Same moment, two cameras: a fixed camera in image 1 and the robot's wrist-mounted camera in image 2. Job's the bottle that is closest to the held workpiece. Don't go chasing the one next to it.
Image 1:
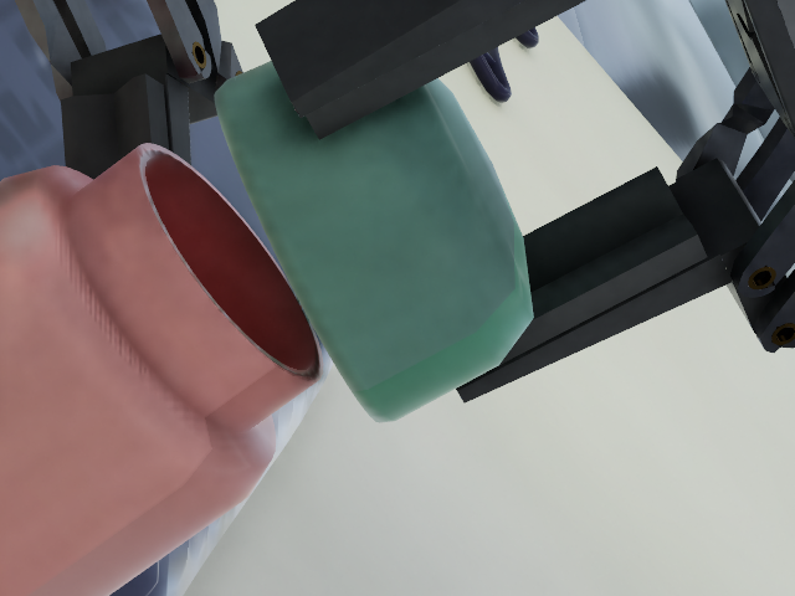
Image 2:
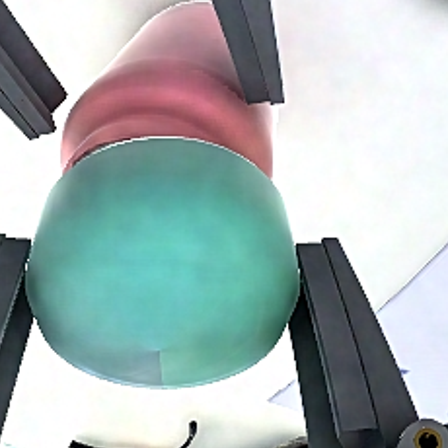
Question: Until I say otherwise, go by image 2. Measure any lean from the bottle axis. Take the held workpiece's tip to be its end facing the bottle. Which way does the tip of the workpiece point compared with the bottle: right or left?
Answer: Left
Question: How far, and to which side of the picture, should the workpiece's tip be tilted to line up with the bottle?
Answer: 13° to the right
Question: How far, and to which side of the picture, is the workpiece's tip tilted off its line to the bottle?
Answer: 13° to the left
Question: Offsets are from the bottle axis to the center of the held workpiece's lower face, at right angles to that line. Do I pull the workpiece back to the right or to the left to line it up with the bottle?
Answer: left
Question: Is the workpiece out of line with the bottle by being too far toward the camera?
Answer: Yes
